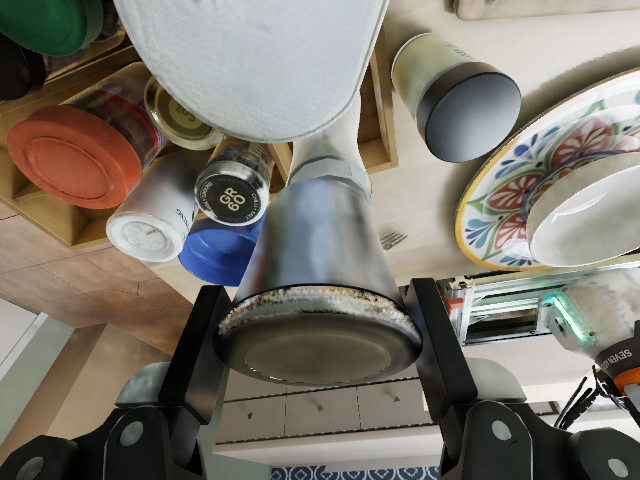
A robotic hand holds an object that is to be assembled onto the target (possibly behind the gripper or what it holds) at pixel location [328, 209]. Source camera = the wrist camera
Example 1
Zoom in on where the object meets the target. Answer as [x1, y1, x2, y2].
[90, 110, 430, 450]
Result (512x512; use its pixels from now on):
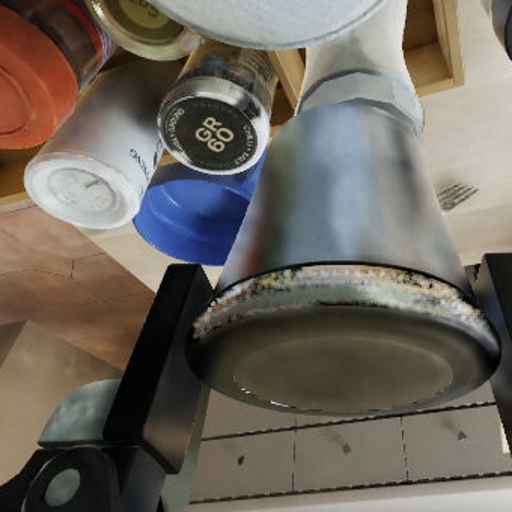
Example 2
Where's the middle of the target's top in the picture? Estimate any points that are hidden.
(359, 149)
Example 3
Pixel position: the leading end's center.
(344, 167)
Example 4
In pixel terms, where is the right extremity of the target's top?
(423, 146)
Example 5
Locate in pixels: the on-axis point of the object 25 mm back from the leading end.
(344, 232)
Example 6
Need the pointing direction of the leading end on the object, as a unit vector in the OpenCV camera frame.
[0.00, -0.74, 0.67]
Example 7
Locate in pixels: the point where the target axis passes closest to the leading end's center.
(361, 179)
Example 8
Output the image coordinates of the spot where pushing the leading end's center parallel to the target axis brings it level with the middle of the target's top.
(344, 136)
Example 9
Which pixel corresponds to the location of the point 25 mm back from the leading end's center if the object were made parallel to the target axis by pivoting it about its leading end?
(346, 230)
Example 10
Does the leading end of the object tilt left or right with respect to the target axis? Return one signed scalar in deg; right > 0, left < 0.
+1
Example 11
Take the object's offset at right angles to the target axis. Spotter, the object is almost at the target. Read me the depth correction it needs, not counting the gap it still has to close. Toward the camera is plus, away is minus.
-5.6 mm
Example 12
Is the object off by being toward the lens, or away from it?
Toward the lens, 5.6 mm.
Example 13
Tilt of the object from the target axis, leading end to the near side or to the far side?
Near side
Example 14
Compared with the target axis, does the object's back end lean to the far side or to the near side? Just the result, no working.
Far side
